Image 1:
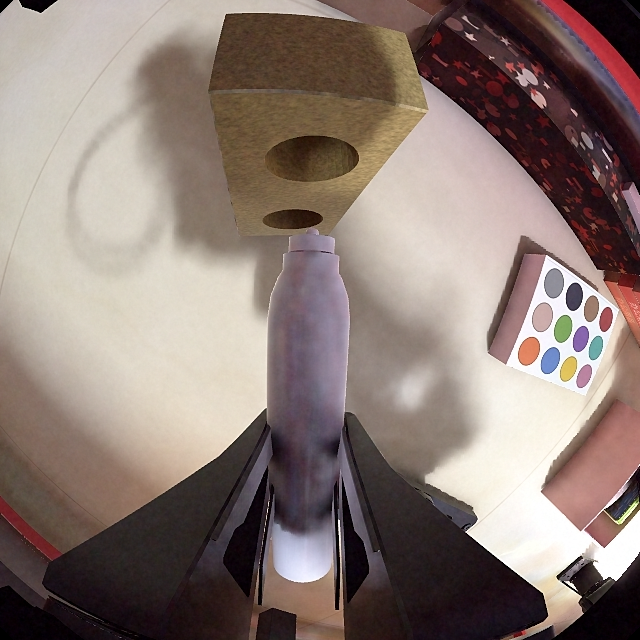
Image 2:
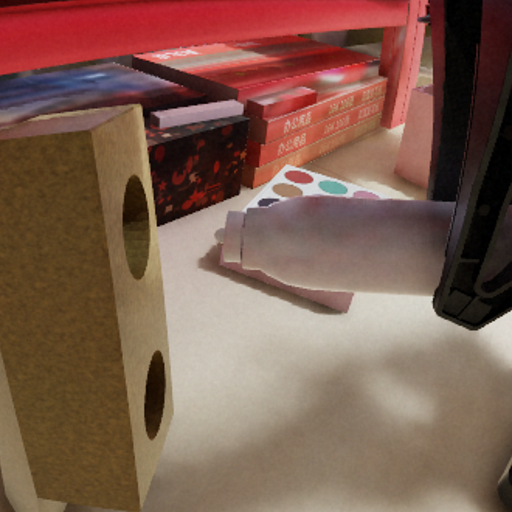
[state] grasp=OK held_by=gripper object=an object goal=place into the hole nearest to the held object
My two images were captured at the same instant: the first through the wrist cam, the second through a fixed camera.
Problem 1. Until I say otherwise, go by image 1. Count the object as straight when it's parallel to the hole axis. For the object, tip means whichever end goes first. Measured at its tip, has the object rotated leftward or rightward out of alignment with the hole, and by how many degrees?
Rightward, 5°

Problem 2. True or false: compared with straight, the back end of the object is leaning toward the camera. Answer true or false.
false

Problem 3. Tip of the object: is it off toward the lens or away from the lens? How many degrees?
Toward the lens, 5°

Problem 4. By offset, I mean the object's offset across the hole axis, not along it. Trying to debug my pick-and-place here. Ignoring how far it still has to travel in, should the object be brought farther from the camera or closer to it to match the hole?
Closer
